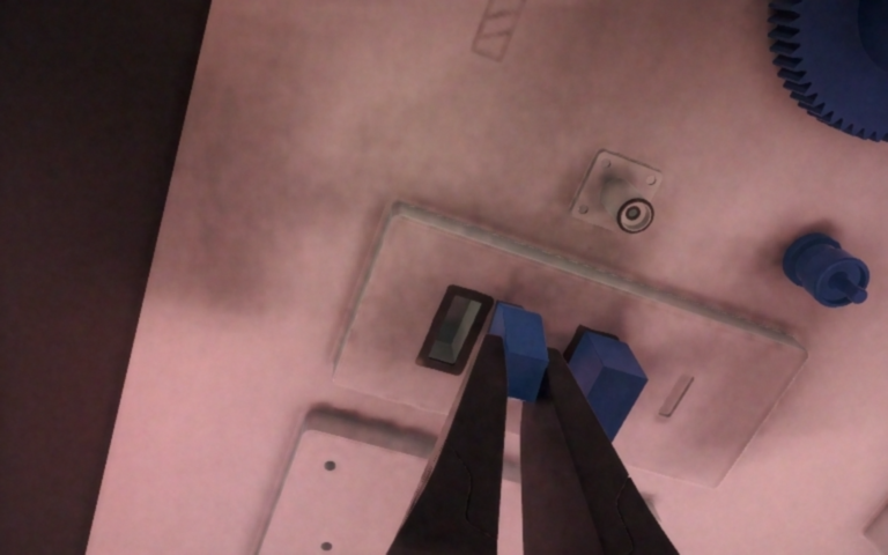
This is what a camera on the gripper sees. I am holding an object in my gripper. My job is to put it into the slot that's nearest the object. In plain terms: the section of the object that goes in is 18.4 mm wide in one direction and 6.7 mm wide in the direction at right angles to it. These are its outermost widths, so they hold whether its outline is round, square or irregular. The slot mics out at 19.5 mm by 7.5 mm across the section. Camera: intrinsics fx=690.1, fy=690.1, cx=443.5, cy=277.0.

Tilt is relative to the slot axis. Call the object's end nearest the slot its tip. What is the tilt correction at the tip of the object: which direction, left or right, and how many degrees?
Right, 5.2°
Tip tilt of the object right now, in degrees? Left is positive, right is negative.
+5.2°
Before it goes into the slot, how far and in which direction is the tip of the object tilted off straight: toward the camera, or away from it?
10.7° away from the camera
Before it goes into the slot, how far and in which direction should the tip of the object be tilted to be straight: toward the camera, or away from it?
10.7° toward the camera
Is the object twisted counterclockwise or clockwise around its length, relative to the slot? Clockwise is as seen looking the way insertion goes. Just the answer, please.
Counterclockwise
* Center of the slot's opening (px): (454, 331)
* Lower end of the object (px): (498, 337)
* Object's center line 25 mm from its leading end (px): (521, 376)
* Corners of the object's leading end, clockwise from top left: (496, 299), (522, 306), (501, 374), (475, 369)
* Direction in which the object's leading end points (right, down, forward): [-0.11, -0.24, 0.96]
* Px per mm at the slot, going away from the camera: 3.4
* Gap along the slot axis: 4.3 mm
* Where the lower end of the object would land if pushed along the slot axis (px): (496, 329)
